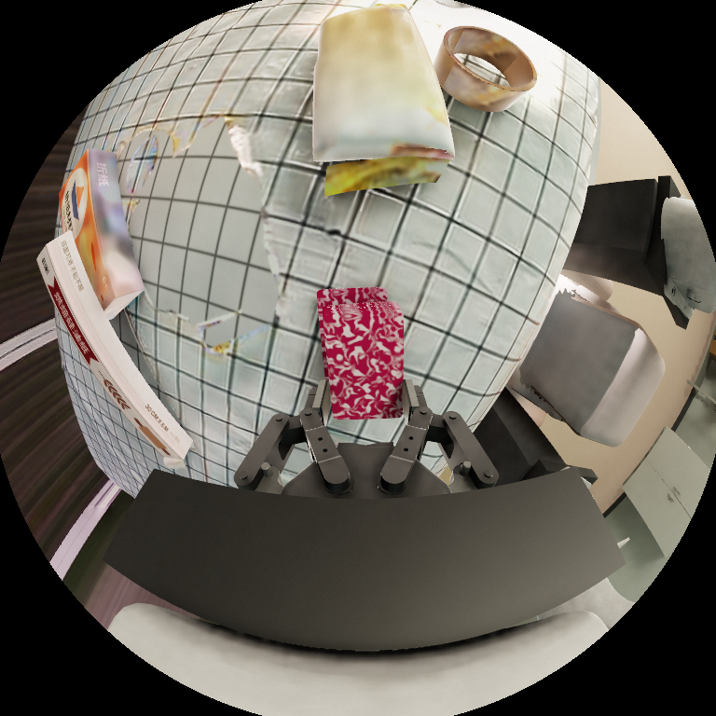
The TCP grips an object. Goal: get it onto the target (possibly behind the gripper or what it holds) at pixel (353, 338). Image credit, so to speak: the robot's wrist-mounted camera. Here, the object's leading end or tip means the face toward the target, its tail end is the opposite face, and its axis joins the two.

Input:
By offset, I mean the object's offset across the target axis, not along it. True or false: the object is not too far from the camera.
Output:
False
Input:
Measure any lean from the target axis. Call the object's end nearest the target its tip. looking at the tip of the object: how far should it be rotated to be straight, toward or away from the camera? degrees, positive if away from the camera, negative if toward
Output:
-7°
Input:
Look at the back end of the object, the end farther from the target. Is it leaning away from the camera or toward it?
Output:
Toward it
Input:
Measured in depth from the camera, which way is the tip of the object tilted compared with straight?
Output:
Away from the camera
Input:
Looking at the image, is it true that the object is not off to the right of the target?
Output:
No
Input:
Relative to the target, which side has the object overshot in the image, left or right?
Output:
Right
